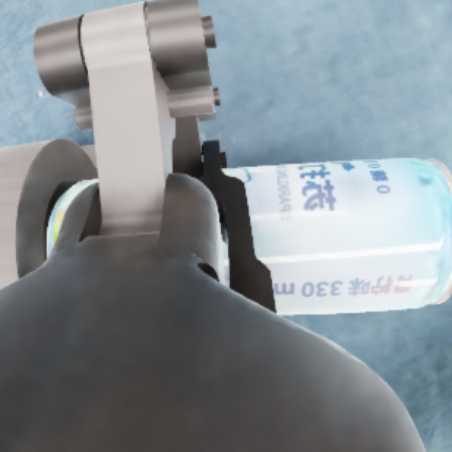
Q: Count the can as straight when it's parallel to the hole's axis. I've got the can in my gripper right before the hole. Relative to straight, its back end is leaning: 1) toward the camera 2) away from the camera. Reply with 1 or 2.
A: 1
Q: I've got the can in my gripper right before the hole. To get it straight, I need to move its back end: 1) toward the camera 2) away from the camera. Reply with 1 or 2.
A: 2
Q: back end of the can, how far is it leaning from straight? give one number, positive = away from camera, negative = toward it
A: -4°
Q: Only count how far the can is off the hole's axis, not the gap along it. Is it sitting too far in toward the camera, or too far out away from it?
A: Too far in toward the camera
